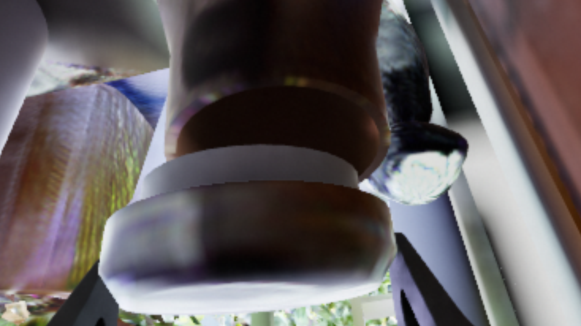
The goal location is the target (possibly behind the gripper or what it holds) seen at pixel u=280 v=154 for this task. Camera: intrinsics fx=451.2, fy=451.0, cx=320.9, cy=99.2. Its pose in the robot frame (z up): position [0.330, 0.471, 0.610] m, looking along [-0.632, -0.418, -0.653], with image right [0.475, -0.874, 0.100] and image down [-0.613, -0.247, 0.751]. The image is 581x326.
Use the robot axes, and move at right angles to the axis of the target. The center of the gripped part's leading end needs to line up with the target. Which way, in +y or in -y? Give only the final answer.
-y
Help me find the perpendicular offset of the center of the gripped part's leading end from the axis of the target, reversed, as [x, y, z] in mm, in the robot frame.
[-4.4, -12.0, 0.0]
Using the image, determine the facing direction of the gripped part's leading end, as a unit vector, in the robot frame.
[0.17, 0.08, -0.98]
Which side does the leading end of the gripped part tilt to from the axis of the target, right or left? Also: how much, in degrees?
0°
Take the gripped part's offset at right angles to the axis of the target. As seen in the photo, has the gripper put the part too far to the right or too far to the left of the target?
It has put it too far to the left.
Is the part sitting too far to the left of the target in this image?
Yes
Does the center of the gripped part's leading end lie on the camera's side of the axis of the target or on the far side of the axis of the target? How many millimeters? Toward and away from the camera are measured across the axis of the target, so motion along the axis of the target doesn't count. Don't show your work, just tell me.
Camera's side, 8.9 mm
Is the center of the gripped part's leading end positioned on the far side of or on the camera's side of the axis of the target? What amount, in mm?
Camera's side, 8.9 mm
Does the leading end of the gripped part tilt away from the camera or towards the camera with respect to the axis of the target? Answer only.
Towards
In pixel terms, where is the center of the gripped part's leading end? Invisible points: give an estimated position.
(253, 188)
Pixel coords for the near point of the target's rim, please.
(281, 85)
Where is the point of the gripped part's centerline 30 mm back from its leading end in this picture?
(255, 291)
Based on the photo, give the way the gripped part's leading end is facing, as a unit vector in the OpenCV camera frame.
[-0.09, -0.86, 0.50]
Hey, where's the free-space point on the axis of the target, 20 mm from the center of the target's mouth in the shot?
(282, 204)
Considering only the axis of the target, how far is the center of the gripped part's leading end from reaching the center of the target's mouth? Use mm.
18.9 mm
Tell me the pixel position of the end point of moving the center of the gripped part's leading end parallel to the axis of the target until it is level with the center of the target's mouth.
(253, 140)
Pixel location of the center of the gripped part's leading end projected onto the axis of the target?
(282, 201)
